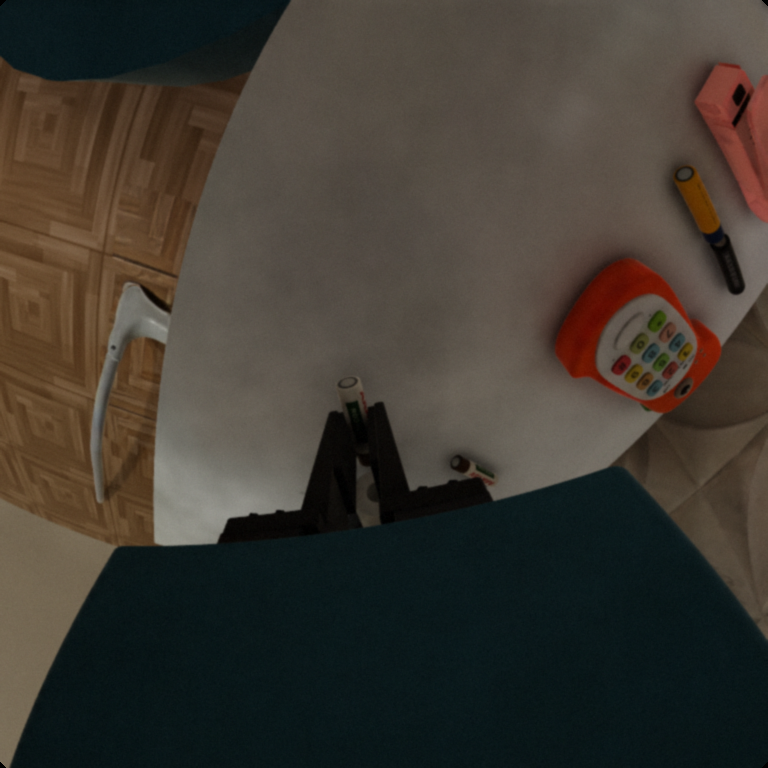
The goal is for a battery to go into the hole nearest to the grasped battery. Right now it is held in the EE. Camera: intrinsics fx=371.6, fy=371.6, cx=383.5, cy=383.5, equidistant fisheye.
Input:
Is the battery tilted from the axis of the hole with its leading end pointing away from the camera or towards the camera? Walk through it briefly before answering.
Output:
If it were straight, the battery would be seen about 39° from end-on
It's seen about 46° from end-on
Its tail end leans 46 - 39 = 7° away from the camera, so its leading end points towards the camera
Answer: towards

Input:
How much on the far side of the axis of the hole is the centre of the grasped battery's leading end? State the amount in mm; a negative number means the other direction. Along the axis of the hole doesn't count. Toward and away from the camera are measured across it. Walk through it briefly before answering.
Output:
Leading end at [369, 461], hole at [379, 491]
Gap along the axis ≈ 26.4 mm
Pushed straight in, it lands at [379, 491]
Its miss has a component of 0.1 px away from the camera
Scale that way ≈ 1.59 px/mm
Offset = 0.1 / 1.59 = 0.1 mm
Answer: 0.1

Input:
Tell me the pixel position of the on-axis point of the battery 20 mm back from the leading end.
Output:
[360, 429]

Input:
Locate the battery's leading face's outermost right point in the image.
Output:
[379, 458]

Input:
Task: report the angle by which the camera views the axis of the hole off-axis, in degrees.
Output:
34

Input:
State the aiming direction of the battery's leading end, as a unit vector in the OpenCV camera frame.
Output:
[0.17, 0.82, 0.54]

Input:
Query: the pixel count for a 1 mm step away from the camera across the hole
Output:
1.6

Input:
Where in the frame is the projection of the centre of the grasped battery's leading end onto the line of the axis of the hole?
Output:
[369, 461]

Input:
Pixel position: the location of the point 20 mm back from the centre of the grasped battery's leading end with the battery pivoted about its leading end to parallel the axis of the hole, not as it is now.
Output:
[361, 433]
